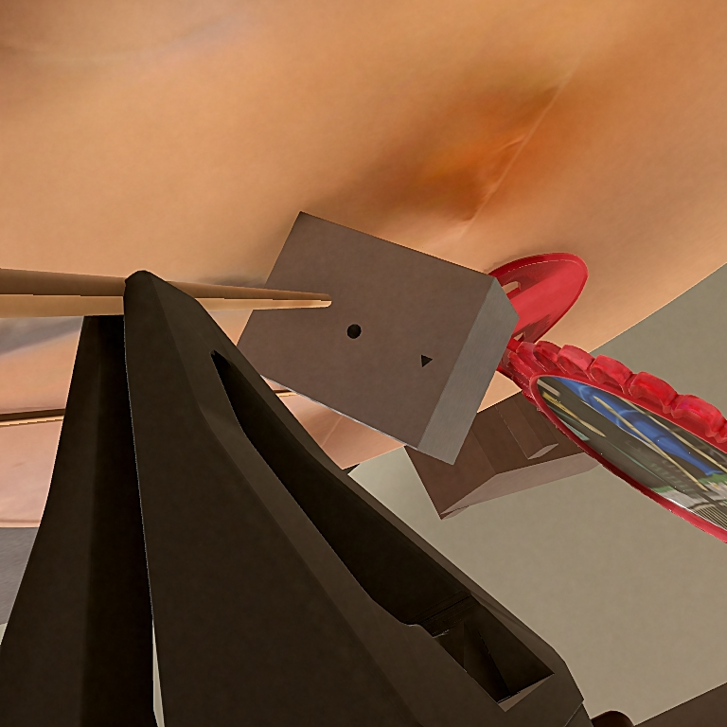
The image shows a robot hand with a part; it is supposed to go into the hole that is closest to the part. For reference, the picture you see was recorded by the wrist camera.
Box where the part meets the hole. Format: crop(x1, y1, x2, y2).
crop(240, 220, 380, 360)
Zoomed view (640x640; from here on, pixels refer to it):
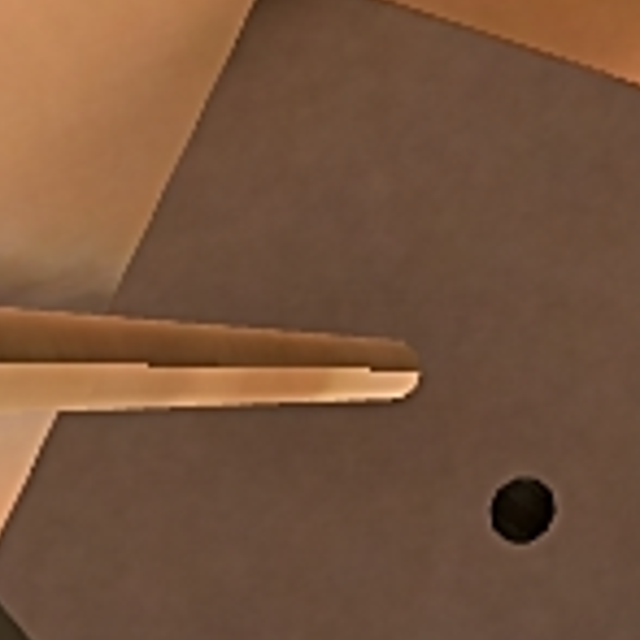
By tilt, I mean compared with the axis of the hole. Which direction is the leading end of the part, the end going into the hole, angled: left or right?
left
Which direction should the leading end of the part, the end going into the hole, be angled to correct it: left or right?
right
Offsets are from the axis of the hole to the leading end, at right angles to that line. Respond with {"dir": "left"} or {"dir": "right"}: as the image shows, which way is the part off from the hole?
{"dir": "right"}
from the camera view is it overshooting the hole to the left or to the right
to the right
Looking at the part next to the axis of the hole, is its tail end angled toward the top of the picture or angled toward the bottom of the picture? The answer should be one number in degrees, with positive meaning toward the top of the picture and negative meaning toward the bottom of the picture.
-18
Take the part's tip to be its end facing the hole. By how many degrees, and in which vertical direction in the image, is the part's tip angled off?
18° up
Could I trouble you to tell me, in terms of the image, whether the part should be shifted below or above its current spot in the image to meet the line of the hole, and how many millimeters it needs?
Below, 3 mm
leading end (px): (391, 368)
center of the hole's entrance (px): (522, 510)
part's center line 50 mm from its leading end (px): (168, 363)
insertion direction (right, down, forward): [0.36, 0.23, 0.90]
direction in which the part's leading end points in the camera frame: [0.18, -0.08, 0.98]
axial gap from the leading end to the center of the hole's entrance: 25 mm
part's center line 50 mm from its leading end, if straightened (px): (7, 82)
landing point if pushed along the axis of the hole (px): (530, 472)
